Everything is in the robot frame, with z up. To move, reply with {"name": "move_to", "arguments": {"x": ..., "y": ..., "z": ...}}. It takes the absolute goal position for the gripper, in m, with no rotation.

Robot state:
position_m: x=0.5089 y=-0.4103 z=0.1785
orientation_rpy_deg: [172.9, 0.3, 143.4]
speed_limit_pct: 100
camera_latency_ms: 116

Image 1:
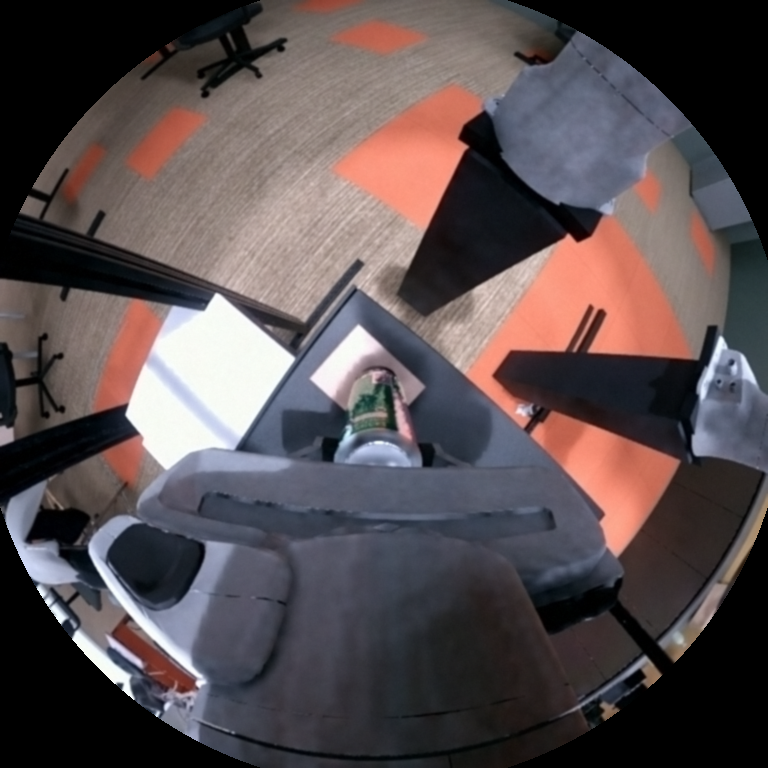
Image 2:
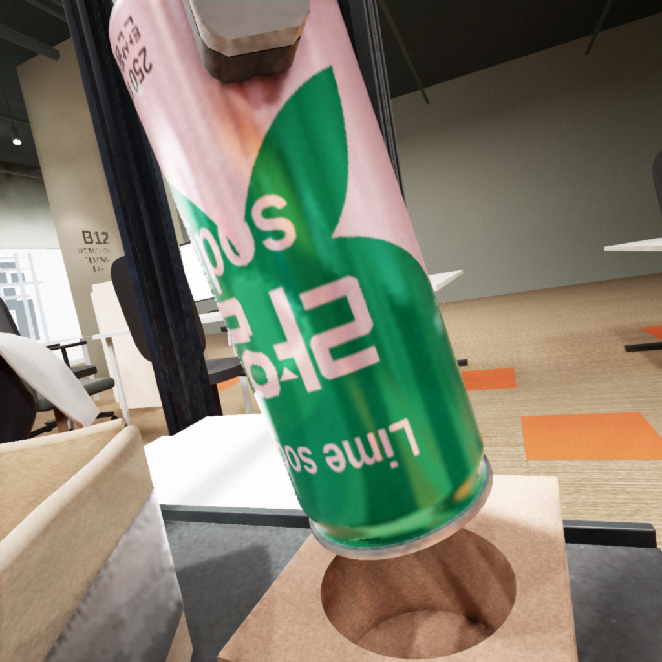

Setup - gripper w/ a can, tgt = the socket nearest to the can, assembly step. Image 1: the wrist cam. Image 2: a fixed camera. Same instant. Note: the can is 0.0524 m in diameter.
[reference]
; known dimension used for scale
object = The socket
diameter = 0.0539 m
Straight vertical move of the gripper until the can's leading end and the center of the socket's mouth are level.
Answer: {"name": "move_to", "arguments": {"x": 0.5089, "y": -0.4103, "z": 0.1531}}

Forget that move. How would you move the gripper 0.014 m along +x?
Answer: {"name": "move_to", "arguments": {"x": 0.5229, "y": -0.4103, "z": 0.1785}}
